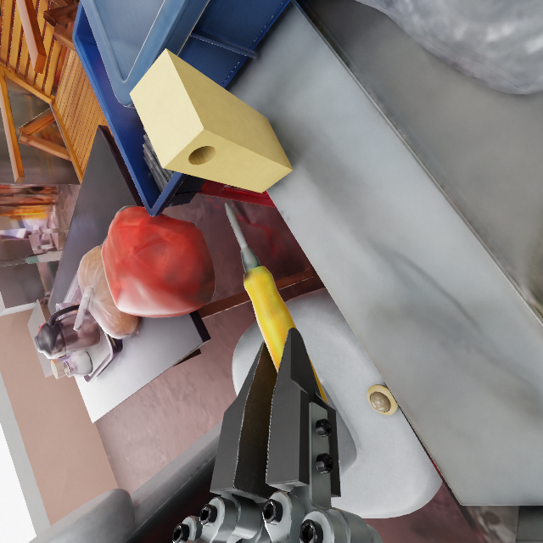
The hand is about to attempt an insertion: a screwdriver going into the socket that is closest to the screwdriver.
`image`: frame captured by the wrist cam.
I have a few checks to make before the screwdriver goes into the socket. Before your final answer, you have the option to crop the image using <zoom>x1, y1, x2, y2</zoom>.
<zoom>160, 100, 360, 300</zoom>
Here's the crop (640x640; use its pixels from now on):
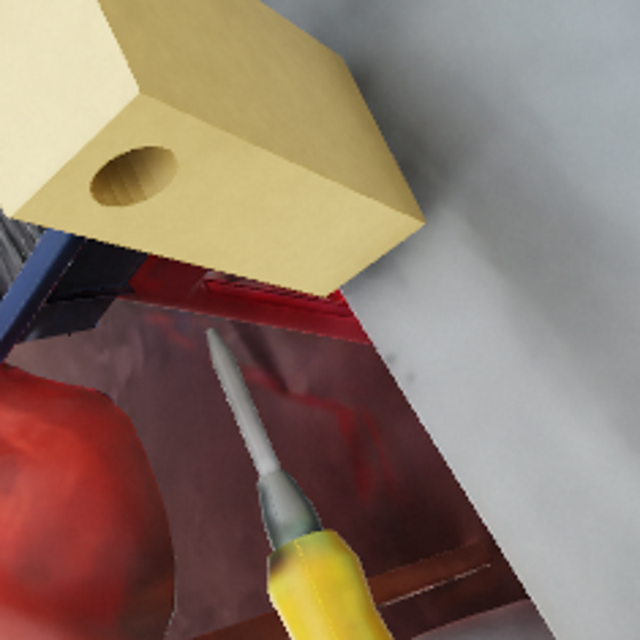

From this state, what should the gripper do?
Tilt the screwdriver's back end 2° right and 5° away from the camera, pivoting on its leading end. Move the screwdriver 4.0 mm towards the camera. Then guide it straight in.

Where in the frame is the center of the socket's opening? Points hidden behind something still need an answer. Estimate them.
[134, 177]

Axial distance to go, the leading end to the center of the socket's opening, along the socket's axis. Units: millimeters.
26.4 mm

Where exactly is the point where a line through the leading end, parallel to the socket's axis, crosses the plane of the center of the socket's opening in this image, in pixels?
[144, 188]

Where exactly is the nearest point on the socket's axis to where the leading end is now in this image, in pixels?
[203, 323]

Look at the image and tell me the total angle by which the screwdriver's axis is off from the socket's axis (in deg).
6
